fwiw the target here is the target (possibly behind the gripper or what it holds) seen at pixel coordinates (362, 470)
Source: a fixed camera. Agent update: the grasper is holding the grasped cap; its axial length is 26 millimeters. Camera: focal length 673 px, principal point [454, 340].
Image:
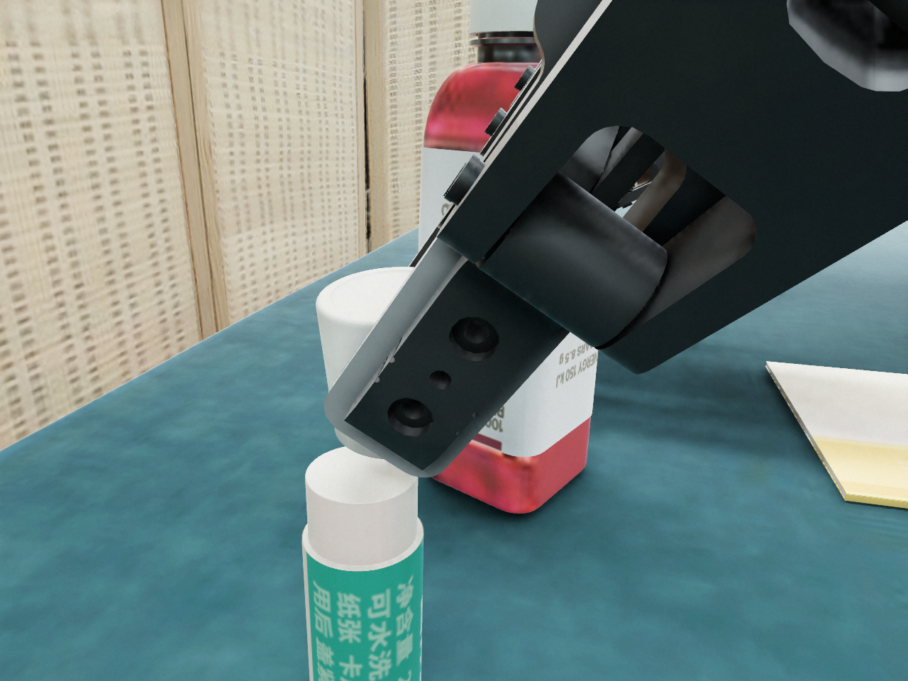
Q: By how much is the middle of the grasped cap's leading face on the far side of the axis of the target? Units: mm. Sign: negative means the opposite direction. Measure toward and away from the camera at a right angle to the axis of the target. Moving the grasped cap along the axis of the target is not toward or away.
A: -2.7

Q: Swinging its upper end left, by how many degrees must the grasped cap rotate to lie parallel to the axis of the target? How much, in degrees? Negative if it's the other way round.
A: -5

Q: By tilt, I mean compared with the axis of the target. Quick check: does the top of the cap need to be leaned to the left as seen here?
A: No.

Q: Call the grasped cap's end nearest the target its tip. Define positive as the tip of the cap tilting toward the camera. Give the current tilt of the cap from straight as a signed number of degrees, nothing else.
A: -6

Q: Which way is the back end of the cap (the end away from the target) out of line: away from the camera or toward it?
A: Toward it

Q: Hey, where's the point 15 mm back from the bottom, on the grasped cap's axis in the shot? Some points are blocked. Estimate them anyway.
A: [395, 348]

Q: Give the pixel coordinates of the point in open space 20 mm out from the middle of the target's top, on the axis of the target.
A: [359, 377]

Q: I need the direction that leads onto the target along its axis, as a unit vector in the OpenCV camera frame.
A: [-0.02, 0.94, 0.35]

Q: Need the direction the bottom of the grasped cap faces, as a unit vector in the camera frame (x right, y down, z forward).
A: [0.05, 0.89, 0.45]

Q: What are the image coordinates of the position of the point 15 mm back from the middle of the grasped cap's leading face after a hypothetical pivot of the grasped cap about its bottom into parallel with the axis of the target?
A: [401, 344]

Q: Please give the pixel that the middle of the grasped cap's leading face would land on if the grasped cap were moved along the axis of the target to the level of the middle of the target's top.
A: [402, 476]
